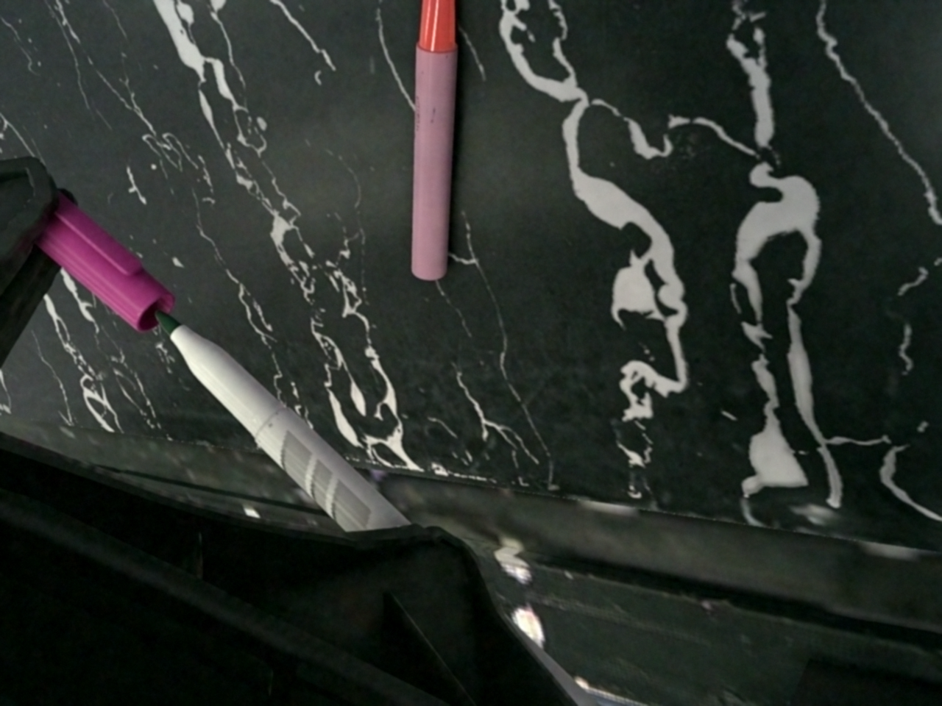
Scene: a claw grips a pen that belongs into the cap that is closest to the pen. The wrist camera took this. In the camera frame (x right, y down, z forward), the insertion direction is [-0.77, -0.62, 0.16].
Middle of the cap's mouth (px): x=156, y=313
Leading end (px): x=156, y=311
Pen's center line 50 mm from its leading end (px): x=319, y=469
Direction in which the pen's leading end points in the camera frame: [-0.73, -0.66, 0.17]

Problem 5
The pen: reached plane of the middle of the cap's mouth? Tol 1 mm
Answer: Yes
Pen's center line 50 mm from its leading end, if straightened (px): x=328, y=459
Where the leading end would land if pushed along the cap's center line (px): x=155, y=310

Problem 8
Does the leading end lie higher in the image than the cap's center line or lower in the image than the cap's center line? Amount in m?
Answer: Higher, 0.0003 m

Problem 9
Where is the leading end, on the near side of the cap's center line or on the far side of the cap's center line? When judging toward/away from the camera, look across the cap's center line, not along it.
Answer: Near side

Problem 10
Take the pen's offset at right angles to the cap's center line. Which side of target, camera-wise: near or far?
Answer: Near.
